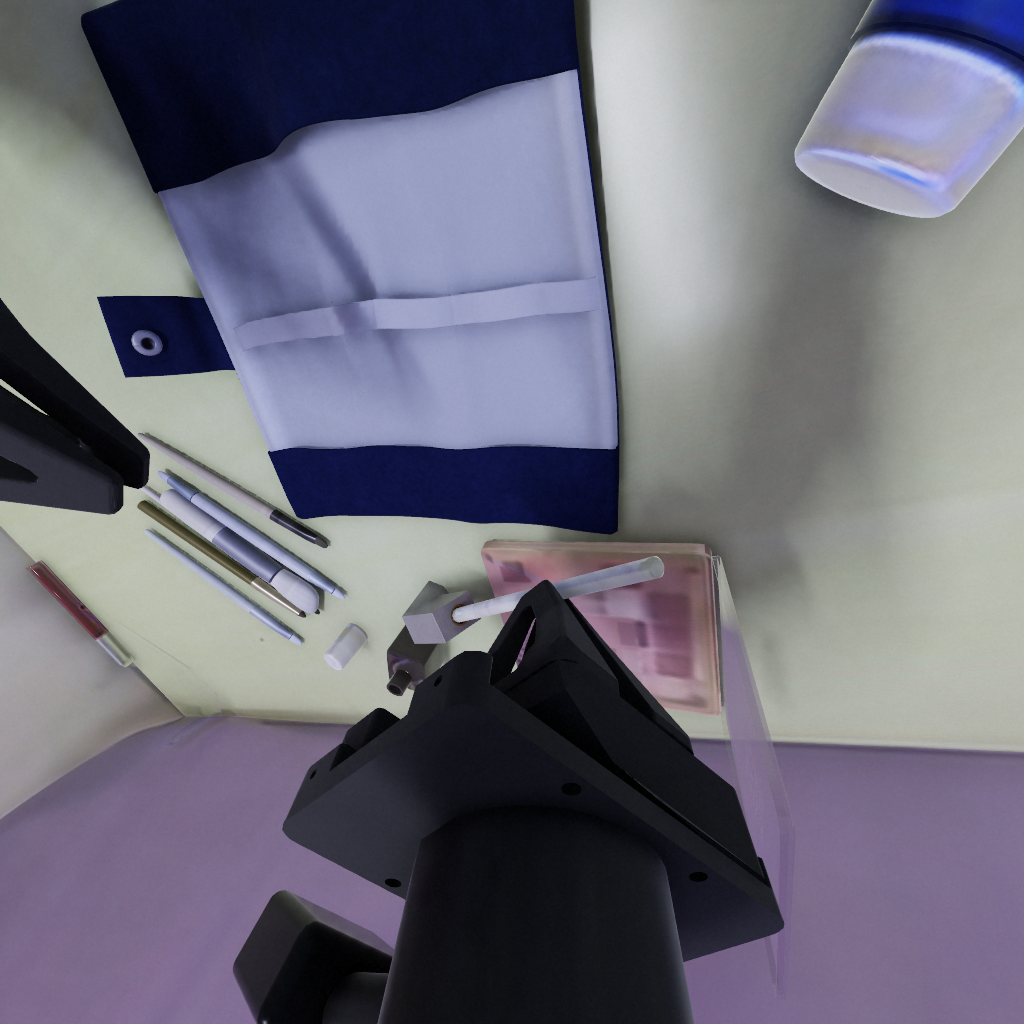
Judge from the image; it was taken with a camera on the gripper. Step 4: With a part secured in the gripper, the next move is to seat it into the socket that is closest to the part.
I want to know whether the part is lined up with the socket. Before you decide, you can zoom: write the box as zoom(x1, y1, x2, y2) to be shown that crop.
zoom(420, 580, 520, 680)
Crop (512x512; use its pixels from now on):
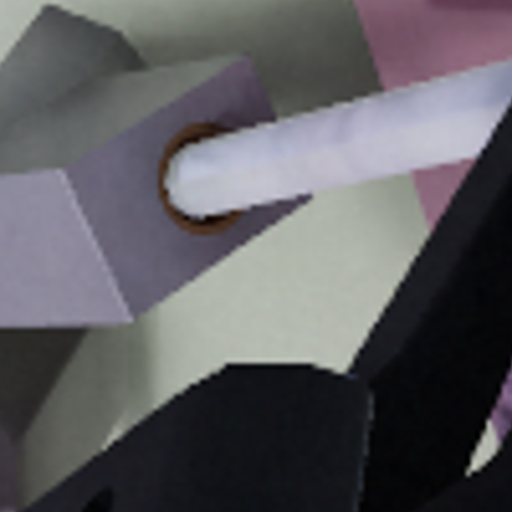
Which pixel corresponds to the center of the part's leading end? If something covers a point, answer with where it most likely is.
(193, 181)
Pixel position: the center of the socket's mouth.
(206, 178)
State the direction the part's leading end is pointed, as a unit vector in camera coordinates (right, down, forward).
[-0.58, 0.28, 0.77]
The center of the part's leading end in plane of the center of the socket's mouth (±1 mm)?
yes
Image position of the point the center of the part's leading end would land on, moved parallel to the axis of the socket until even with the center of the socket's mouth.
(191, 181)
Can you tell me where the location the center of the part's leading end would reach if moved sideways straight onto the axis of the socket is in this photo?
(208, 178)
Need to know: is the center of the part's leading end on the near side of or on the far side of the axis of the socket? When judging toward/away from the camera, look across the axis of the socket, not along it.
near side
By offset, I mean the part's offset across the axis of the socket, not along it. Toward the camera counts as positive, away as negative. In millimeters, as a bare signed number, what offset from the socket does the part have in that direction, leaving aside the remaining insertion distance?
1.8
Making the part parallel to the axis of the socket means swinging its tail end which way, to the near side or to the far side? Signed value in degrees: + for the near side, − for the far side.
-1
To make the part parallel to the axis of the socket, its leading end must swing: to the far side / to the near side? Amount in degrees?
1° to the near side
